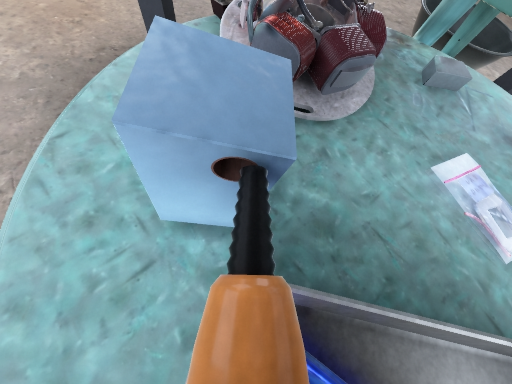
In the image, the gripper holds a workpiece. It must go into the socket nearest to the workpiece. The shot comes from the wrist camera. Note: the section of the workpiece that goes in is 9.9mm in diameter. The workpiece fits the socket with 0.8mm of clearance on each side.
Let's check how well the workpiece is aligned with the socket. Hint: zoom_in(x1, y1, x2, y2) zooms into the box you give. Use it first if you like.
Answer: zoom_in(150, 70, 400, 320)
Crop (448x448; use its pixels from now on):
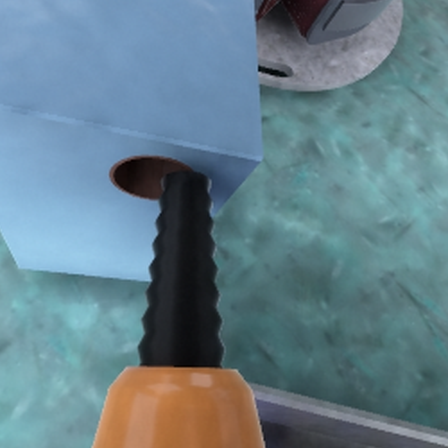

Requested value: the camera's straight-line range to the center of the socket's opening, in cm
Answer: 5.2 cm

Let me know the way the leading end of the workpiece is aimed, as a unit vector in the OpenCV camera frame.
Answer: [0.02, -0.92, 0.39]

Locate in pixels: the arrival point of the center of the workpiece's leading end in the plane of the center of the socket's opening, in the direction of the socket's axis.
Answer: (186, 173)

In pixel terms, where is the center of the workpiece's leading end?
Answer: (186, 180)

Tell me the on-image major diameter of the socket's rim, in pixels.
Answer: 82 px

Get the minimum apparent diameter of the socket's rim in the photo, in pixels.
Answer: 41 px

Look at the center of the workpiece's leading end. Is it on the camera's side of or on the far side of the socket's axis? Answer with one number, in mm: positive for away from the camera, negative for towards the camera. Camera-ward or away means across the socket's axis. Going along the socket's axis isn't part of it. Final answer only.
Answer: -2.6

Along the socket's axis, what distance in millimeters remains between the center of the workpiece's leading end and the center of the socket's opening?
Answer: 1.1 mm

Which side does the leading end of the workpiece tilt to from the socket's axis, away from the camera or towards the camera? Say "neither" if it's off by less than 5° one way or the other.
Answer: neither

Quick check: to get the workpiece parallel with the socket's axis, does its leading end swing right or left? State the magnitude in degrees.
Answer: right, 1°
